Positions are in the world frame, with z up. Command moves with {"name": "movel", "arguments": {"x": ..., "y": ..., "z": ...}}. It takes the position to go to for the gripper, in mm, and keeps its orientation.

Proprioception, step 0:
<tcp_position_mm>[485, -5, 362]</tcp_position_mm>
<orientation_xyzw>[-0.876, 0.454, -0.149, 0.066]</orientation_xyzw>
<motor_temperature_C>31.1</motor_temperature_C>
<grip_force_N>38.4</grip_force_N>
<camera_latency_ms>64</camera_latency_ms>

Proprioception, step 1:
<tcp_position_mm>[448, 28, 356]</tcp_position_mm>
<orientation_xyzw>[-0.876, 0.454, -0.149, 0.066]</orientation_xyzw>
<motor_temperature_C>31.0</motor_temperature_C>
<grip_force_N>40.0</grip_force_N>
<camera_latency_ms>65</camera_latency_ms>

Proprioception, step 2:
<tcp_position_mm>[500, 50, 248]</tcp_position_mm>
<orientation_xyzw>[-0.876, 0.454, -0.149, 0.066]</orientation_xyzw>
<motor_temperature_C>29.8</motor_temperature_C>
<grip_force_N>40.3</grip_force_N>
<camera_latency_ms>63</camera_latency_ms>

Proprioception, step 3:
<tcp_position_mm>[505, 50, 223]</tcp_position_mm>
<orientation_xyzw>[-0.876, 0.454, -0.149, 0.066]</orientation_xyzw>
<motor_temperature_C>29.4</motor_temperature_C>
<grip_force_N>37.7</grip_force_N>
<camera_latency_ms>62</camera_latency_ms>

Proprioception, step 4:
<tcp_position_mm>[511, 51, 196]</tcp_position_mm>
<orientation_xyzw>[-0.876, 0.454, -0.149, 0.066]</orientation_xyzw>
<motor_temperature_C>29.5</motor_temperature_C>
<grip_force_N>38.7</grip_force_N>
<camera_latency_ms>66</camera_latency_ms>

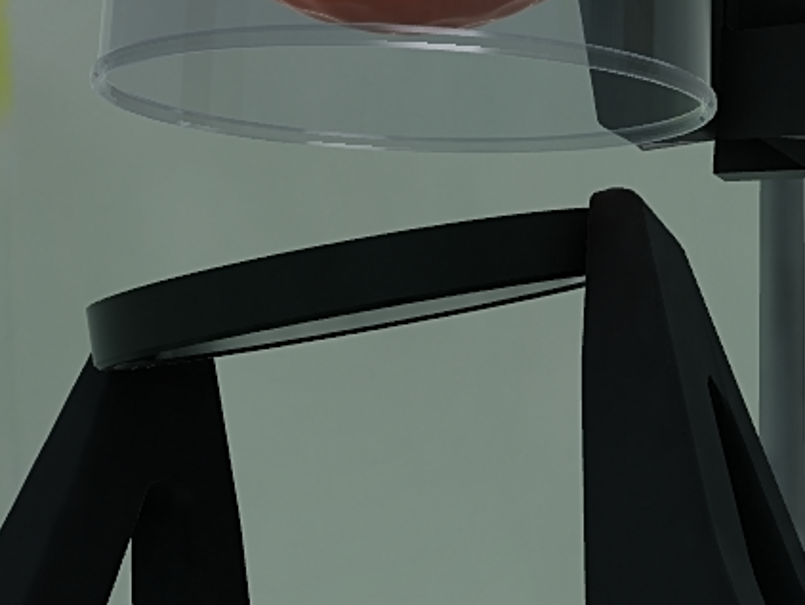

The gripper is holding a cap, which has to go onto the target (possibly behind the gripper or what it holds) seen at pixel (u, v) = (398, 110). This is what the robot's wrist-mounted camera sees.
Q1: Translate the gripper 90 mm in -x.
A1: {"name": "movel", "arguments": {"x": 421, "y": 51, "z": 196}}
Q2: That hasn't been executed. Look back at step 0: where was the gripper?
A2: [485, -5, 362]
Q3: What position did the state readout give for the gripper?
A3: [511, 51, 196]
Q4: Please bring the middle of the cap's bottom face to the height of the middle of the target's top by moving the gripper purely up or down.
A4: {"name": "movel", "arguments": {"x": 511, "y": 51, "z": 185}}
